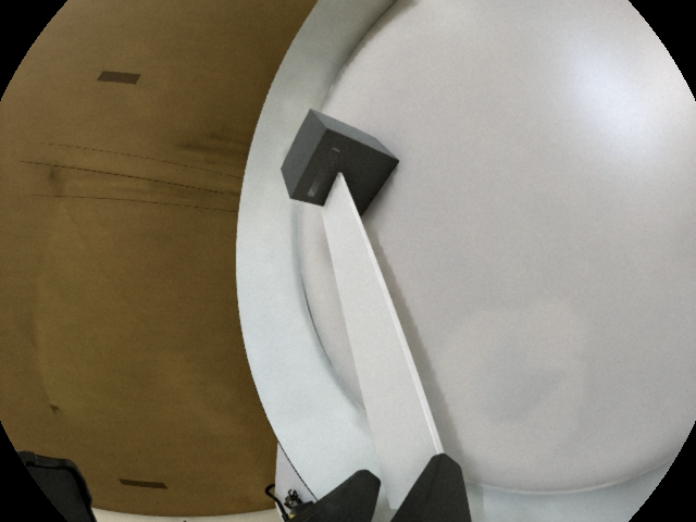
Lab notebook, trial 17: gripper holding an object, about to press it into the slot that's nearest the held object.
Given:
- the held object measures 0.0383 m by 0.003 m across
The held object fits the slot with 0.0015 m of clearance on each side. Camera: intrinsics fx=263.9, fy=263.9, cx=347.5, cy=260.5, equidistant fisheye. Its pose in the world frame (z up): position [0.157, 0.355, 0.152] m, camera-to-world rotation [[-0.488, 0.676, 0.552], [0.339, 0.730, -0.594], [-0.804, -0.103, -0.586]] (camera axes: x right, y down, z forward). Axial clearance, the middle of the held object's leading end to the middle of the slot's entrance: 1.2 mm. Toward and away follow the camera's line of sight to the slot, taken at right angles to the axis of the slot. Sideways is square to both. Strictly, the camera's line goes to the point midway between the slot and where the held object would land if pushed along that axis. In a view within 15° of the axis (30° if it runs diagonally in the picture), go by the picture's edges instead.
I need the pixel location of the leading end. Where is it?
[331, 192]
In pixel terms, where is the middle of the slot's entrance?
[322, 173]
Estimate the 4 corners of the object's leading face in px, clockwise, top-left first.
[338, 172], [341, 173], [324, 211], [321, 210]
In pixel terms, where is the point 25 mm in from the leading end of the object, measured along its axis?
[336, 209]
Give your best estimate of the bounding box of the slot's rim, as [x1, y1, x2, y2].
[307, 149, 338, 195]
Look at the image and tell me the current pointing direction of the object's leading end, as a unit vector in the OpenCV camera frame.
[-0.19, -0.69, 0.70]
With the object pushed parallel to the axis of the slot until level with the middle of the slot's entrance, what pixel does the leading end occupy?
[330, 191]
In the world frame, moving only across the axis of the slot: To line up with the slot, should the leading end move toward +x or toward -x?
-x
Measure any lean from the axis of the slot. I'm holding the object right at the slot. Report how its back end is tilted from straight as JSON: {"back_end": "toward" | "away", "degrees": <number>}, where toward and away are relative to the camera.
{"back_end": "toward", "degrees": 9}
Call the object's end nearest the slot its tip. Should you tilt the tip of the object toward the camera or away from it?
toward
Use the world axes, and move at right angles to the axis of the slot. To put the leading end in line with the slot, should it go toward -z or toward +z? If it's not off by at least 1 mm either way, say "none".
+z
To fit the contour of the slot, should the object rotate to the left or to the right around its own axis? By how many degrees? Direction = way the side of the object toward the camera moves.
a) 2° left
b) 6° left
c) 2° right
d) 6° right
d
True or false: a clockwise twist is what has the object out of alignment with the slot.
False
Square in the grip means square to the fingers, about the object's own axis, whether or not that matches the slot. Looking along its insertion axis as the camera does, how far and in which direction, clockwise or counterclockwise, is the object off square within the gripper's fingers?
It's 8° counterclockwise off square in the fingers.
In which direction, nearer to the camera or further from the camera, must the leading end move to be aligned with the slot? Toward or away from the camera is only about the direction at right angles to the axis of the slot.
Nearer
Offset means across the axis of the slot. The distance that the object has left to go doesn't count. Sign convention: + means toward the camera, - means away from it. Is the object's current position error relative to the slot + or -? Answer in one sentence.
The error is -.
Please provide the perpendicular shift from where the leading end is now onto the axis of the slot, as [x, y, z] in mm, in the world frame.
[-13.1, 0.0, 14.6]
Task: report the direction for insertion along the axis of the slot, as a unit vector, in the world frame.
[0.00, -1.00, 0.00]
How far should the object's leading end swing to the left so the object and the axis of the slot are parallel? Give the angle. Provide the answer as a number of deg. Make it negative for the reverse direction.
6
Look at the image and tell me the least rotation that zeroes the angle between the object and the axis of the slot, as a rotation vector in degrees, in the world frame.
[-11, 0, -1]
